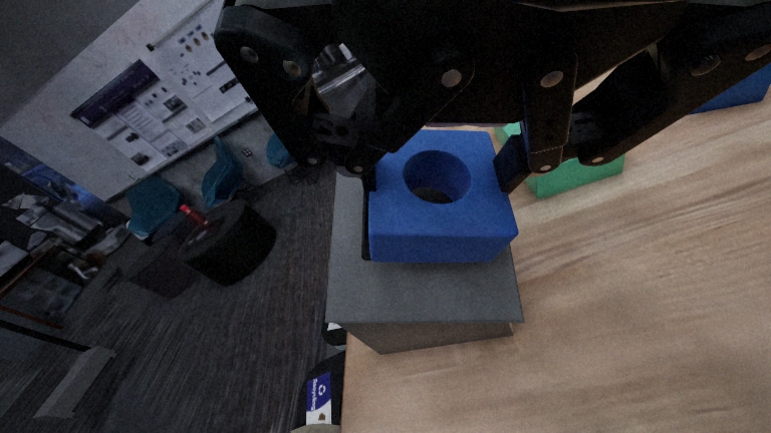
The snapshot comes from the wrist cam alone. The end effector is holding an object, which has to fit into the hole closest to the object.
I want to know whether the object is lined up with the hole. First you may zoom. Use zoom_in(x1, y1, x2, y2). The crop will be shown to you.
zoom_in(320, 110, 540, 330)
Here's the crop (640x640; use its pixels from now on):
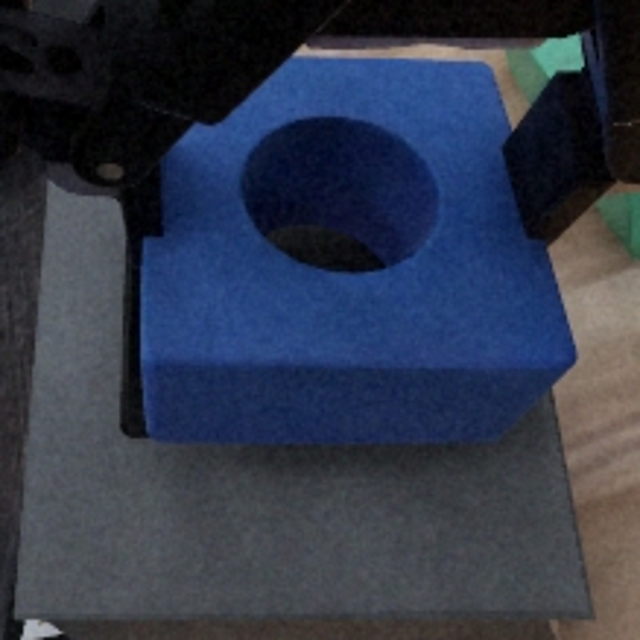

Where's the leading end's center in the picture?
(310,292)

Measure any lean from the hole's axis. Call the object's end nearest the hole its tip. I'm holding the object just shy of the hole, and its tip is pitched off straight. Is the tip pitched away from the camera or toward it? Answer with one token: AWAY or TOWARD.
TOWARD

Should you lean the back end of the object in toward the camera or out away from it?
toward

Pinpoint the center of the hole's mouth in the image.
(275,285)

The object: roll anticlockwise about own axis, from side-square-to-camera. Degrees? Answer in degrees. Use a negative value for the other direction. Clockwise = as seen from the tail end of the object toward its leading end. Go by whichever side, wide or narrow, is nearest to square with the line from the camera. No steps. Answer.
+18

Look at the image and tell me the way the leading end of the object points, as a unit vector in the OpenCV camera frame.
[-0.01, 0.51, 0.86]

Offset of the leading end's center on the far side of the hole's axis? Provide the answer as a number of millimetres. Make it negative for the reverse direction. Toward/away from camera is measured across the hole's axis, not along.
-5.2

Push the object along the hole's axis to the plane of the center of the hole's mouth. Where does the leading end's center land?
(307,308)

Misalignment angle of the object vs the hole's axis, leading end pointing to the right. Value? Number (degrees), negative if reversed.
-3

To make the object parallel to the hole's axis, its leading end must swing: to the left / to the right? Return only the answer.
right

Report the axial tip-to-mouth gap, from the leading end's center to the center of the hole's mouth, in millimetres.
10.1

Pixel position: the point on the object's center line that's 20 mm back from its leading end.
(324,243)

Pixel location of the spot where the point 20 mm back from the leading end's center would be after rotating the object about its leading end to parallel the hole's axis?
(317,255)
